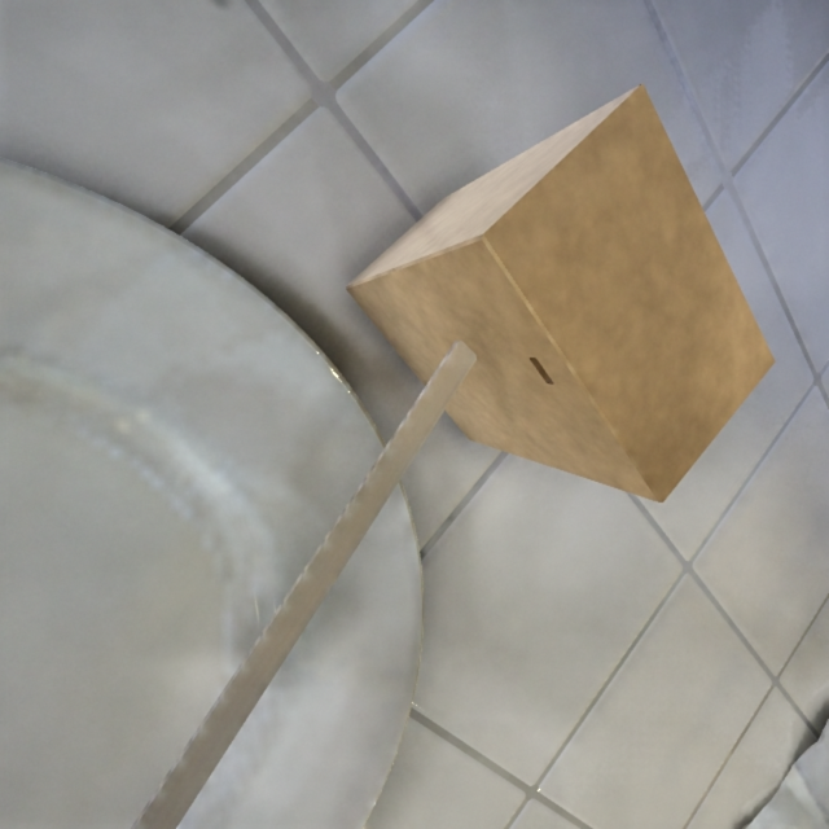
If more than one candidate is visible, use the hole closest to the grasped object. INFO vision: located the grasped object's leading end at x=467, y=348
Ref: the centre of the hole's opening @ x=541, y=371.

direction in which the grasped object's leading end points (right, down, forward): [0.53, -0.79, 0.31]
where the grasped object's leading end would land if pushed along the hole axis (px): x=488, y=327
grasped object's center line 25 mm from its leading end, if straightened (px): x=370, y=446
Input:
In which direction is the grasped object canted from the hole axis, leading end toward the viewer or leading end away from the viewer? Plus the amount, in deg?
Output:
5° away
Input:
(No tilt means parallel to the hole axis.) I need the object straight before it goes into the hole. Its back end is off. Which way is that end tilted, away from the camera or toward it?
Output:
Toward the camera.
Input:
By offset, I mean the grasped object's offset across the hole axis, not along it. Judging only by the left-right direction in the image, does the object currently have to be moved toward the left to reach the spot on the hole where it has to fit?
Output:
No
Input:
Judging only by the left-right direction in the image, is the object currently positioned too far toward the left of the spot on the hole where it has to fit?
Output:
Yes
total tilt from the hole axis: 12°
